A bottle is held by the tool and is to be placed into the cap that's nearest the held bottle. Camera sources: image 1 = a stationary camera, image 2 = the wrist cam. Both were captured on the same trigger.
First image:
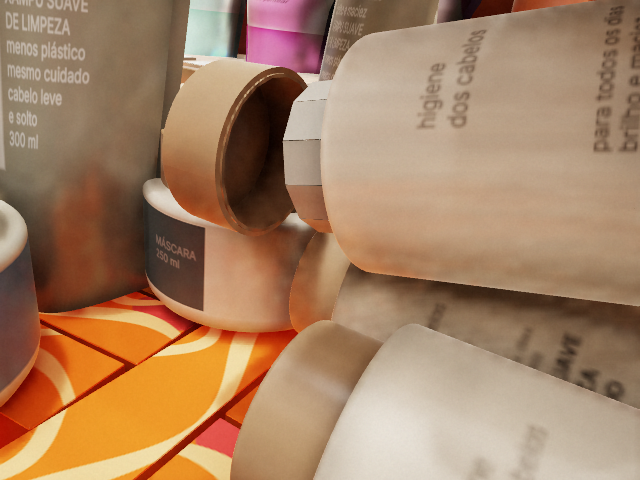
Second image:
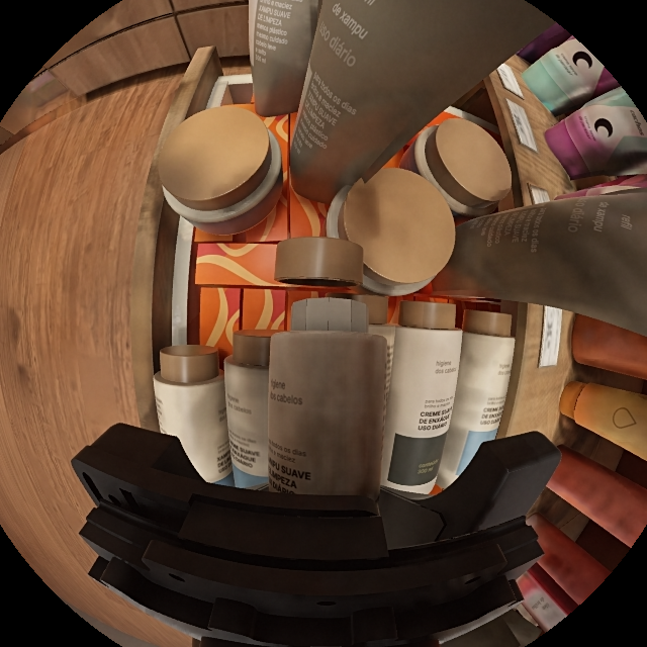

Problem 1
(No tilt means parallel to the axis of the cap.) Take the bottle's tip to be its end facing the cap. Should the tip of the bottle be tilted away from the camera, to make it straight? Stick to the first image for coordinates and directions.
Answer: No
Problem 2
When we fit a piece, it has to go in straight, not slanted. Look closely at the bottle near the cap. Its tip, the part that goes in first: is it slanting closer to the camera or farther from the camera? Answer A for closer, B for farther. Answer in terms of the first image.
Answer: B
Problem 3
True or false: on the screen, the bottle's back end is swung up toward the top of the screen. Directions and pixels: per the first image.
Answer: True
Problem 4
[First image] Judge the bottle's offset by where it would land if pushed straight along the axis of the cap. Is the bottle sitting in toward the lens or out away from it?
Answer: out
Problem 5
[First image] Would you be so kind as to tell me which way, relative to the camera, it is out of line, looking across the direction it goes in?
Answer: Away from the camera
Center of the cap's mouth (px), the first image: (274, 155)
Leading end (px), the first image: (325, 158)
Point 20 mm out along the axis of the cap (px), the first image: (339, 172)
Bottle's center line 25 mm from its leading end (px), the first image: (413, 157)
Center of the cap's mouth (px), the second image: (318, 283)
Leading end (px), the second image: (329, 307)
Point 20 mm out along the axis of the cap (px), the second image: (316, 321)
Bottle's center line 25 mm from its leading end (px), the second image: (328, 356)
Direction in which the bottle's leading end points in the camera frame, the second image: [0.03, -0.99, 0.16]
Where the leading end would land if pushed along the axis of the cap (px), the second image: (330, 283)
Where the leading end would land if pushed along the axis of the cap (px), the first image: (288, 148)
